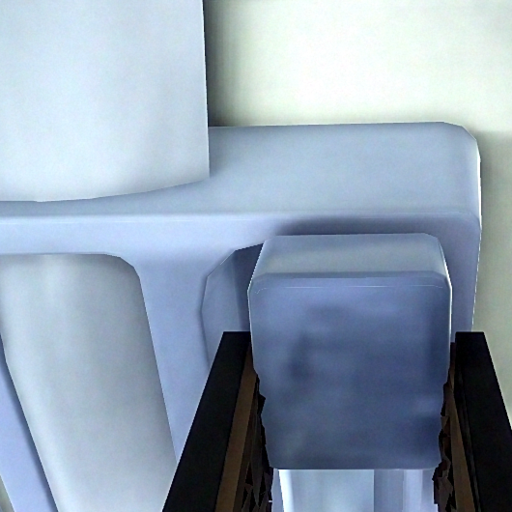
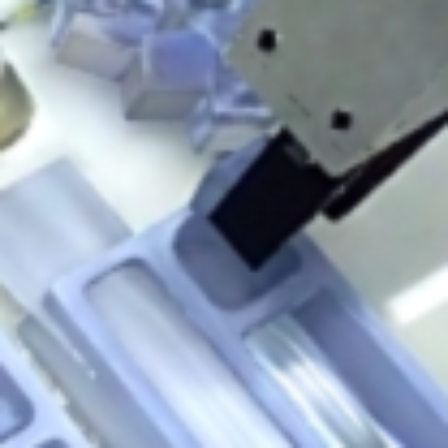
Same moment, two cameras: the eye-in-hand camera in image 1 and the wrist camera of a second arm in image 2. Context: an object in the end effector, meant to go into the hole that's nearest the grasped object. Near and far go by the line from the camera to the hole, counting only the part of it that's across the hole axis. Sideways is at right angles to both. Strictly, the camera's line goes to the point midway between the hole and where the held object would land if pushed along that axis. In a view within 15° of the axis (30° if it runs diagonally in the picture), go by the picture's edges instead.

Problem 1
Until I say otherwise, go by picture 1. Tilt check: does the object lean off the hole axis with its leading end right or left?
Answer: Right
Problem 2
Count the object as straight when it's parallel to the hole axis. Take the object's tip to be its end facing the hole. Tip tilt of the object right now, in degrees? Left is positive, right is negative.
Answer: -2°
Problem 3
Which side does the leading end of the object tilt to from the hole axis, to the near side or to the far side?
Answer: Far side
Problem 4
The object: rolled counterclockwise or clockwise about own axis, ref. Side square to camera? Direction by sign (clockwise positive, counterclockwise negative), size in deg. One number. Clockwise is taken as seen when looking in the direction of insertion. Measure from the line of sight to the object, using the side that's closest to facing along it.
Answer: -3
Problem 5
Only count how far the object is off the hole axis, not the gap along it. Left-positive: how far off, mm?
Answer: -6.4 mm
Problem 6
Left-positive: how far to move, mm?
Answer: 6.4 mm
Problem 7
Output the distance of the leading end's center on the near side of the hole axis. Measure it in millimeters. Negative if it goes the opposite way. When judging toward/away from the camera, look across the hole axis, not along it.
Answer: 9.8
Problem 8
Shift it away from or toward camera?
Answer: Away
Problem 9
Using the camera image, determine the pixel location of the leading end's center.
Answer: [352, 324]
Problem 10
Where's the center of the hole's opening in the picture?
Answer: [313, 347]
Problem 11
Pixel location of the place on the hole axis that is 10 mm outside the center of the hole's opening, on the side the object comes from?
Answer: [311, 387]
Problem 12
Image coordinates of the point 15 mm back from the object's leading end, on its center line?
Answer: [351, 372]
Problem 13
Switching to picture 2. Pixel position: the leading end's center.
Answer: [246, 215]
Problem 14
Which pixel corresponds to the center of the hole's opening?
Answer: [236, 254]
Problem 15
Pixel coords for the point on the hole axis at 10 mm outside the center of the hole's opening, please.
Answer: [255, 236]
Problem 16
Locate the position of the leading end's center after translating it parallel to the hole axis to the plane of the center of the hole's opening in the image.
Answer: [235, 226]
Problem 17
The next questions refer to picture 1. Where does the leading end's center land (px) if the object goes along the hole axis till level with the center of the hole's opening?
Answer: [352, 303]
